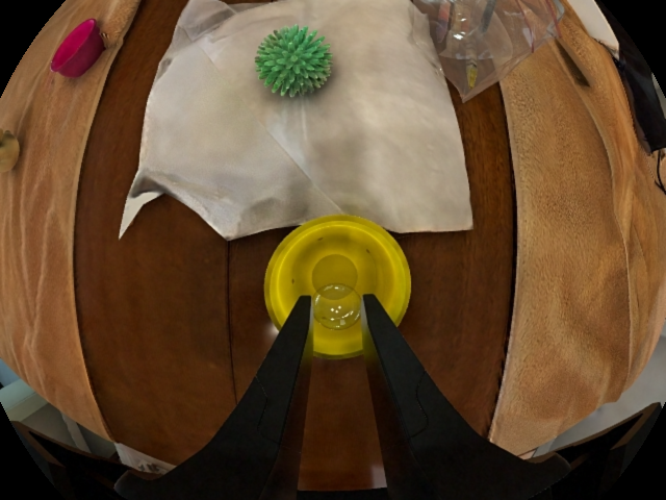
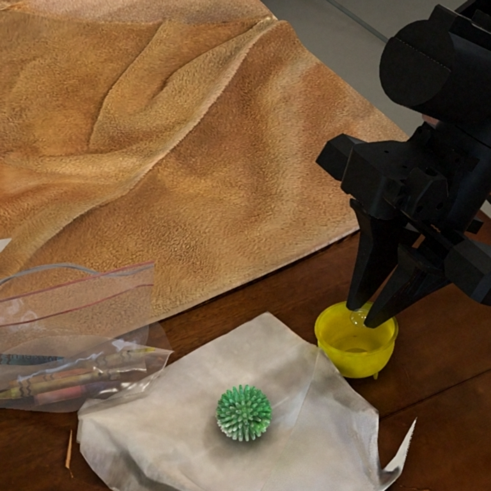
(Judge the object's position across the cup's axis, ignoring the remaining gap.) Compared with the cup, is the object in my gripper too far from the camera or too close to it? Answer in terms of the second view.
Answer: It's too far from the camera.
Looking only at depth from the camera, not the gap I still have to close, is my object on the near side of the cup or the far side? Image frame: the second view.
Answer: It's on the far side.
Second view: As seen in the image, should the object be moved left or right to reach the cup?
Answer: Left
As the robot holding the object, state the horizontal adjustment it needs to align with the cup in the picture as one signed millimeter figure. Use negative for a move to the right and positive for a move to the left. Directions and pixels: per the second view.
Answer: +4.2 mm
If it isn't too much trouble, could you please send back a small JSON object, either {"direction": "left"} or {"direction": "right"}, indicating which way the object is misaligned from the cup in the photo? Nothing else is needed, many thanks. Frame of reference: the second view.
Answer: {"direction": "right"}
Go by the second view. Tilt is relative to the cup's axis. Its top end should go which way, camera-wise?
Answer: Toward the camera.
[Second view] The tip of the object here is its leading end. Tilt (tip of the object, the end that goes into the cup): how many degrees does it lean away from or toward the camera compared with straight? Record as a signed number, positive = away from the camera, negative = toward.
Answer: -6.7°
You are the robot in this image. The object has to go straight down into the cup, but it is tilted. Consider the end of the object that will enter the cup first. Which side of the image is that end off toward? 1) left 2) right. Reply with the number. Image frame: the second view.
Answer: 1
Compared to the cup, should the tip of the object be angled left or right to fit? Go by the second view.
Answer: Right.
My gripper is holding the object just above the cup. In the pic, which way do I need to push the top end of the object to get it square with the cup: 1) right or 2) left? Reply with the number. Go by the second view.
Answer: 2
